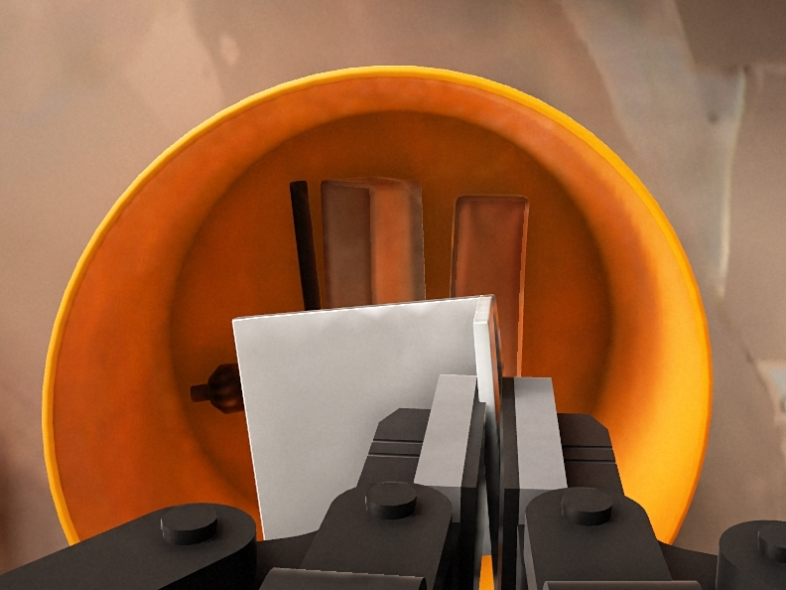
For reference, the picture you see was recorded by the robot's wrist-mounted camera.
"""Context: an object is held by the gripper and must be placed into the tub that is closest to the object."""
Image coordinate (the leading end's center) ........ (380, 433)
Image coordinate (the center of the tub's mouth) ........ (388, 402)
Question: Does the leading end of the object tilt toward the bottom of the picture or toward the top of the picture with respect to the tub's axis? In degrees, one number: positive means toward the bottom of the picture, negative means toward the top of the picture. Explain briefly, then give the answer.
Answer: Leading end at (380, 433)
30 mm back along its center line: (350, 478)
If it were straight, that would be at (370, 489)
The difference has a component of 10.3 px toward the top of the picture
At about 7.75 px/mm, that's 10.3 / 7.75 = 1.3 mm
Its rear end leans asin(1.3 / 30) = 2° that way, so its leading end points toward the bottom of the picture
Answer: 2
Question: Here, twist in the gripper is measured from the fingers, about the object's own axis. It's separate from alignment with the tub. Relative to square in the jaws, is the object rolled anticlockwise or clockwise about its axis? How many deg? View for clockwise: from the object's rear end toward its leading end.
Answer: anticlockwise, 9°
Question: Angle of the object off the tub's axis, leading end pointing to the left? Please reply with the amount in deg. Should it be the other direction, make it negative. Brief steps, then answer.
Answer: Leading end at (380, 433)
30 mm back along its center line: (350, 478)
If it were straight, that would be at (370, 489)
The difference has a component of 20.3 px to the left
At about 7.88 px/mm, that's 20.3 / 7.88 = 2.6 mm
Its rear end leans asin(2.6 / 30) = 5° that way, so its leading end points to the right
Answer: -5
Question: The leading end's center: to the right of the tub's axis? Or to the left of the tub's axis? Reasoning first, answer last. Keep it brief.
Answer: Leading end at (380, 433), tub at (388, 402)
Gap along the axis ≈ 17.9 mm
Pushed straight in, it lands at (384, 408)
Its miss has a component of 3.7 px to the left
Scale that way ≈ 5.91 px/mm
Offset = 3.7 / 5.91 = 0.6 mm
Answer: left
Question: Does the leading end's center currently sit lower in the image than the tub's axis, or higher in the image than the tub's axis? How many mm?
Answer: lower, 1.0 mm
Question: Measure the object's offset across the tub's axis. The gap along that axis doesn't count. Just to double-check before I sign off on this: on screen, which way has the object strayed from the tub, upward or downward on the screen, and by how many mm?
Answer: Downward, 1.0 mm
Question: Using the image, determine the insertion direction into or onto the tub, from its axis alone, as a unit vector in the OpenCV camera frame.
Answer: [-0.07, -0.04, 1.00]
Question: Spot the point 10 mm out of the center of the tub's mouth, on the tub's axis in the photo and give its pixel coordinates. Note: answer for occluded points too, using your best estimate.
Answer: (386, 415)
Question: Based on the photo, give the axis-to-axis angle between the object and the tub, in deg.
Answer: 6°
